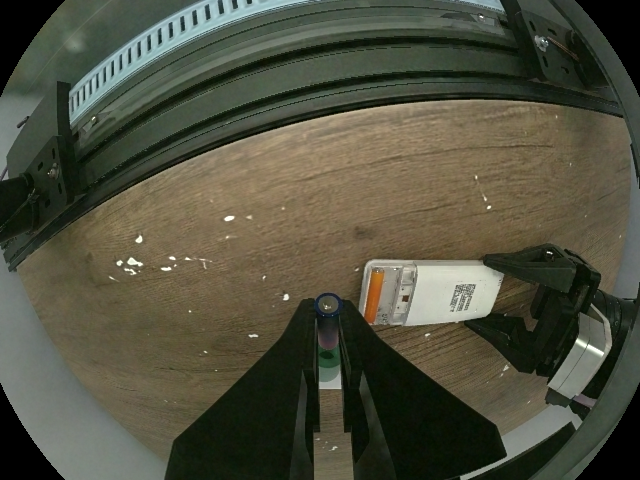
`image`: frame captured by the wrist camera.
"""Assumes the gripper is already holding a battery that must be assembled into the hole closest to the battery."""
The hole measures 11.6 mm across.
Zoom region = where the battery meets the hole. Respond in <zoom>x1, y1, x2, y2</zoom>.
<zoom>270, 290, 370, 390</zoom>
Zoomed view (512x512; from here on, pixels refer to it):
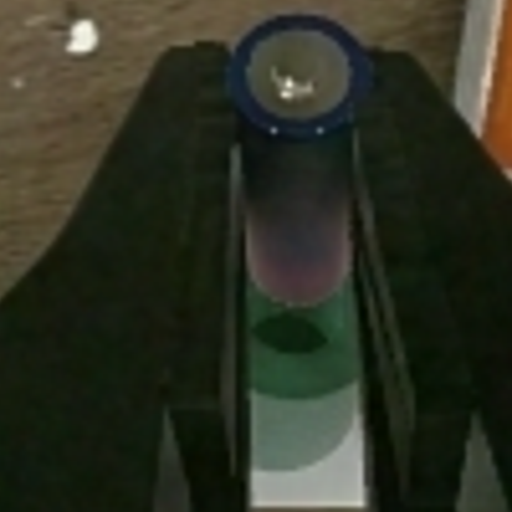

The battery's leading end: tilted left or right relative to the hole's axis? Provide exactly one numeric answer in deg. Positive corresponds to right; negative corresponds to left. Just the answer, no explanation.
3

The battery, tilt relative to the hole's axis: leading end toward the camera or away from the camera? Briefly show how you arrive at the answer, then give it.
Leading end at (299, 260)
30 mm back along its center line: (299, 147)
If it were straight, that would be at (326, 116)
The difference has a component of 33.8 px toward the camera
At about 10.7 px/mm, that's 33.8 / 10.7 = 3.2 mm
Its back end leans asin(3.2 / 30) = 6° that way, so its leading end points away from the camera
Final answer: away

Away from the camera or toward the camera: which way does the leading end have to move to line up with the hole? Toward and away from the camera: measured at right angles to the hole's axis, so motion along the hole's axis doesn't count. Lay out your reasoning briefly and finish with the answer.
Leading end at (299, 260), hole at (294, 309)
Gap along the axis ≈ 22.8 mm
Pushed straight in, it lands at (285, 334)
Its miss has a component of 26.8 px toward the camera
Scale that way ≈ 7.73 px/mm
Offset = 26.8 / 7.73 = 3.5 mm
Final answer: away

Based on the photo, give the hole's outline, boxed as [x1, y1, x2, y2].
[244, 265, 343, 354]

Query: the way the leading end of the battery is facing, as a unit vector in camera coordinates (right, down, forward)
[0.03, 0.67, 0.75]

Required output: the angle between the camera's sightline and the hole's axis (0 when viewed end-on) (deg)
21 degrees

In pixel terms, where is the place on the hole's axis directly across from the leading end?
(309, 231)
